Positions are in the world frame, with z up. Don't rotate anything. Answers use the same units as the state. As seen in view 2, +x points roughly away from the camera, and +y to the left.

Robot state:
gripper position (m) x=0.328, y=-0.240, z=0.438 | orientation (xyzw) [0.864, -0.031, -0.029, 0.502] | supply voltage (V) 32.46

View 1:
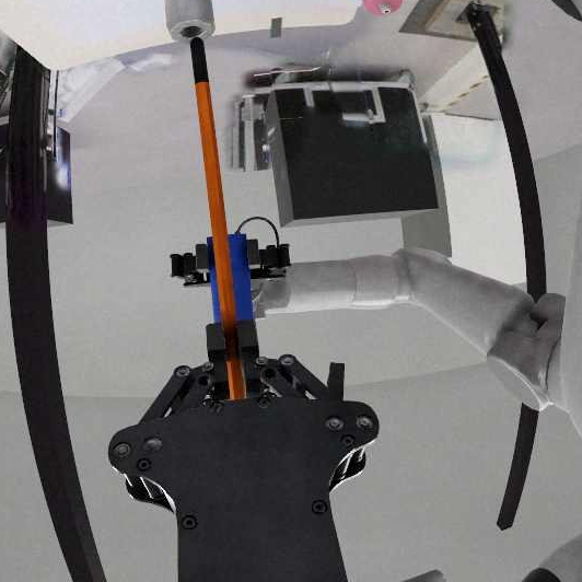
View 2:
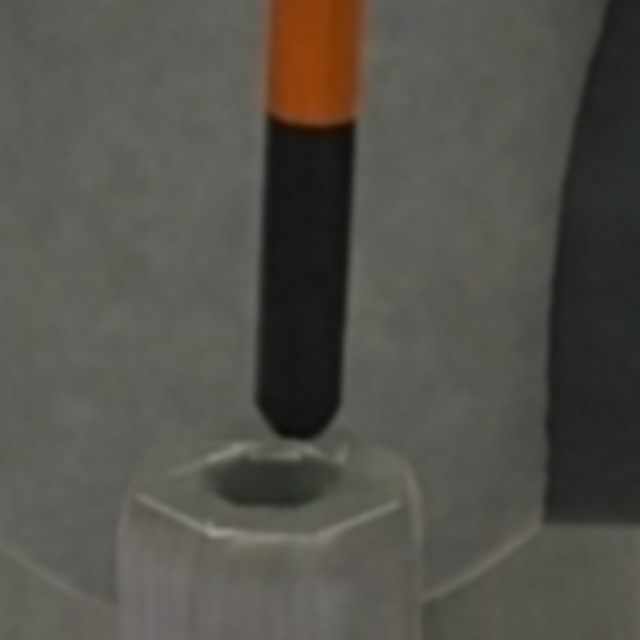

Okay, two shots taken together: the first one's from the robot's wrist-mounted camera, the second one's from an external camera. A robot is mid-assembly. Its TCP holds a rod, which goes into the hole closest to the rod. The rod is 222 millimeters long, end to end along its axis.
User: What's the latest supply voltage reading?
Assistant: 32.46 V
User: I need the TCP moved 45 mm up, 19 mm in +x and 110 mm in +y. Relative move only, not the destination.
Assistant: x=0.019, y=0.110, z=0.045
